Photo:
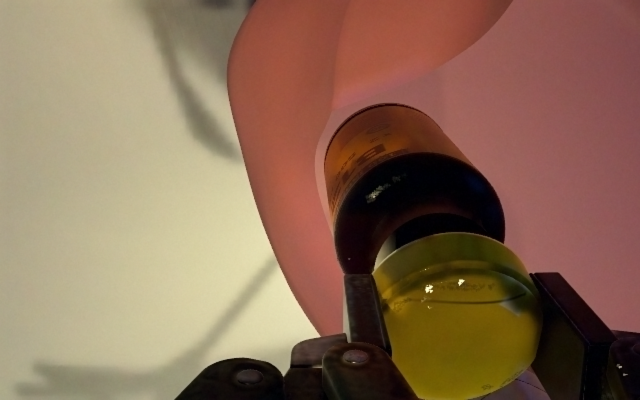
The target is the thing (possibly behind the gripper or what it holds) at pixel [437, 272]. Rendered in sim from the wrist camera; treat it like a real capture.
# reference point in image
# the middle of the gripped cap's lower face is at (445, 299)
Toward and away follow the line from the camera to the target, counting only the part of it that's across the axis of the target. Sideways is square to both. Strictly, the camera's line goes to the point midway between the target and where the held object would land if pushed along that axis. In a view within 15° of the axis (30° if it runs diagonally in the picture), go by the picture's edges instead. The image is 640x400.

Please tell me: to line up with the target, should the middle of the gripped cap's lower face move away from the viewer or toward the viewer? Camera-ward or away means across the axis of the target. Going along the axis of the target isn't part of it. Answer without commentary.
Toward
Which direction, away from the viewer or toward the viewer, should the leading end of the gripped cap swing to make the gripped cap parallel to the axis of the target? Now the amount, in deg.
Away, 14 deg
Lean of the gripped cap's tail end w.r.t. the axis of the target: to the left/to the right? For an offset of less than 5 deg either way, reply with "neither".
Left
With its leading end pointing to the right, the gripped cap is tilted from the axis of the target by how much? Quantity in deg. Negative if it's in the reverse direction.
6
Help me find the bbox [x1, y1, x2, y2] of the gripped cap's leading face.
[362, 232, 530, 359]
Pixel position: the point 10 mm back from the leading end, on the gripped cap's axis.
(453, 329)
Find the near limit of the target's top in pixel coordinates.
(412, 218)
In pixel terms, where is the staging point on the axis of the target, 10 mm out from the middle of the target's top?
(445, 290)
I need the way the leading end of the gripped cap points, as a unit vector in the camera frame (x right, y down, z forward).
[-0.04, -0.55, 0.83]
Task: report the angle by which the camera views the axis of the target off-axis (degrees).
26 deg
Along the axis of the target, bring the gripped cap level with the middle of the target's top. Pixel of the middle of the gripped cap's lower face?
(438, 283)
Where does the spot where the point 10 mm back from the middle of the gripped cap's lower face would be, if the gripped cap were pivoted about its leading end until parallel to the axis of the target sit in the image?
(454, 319)
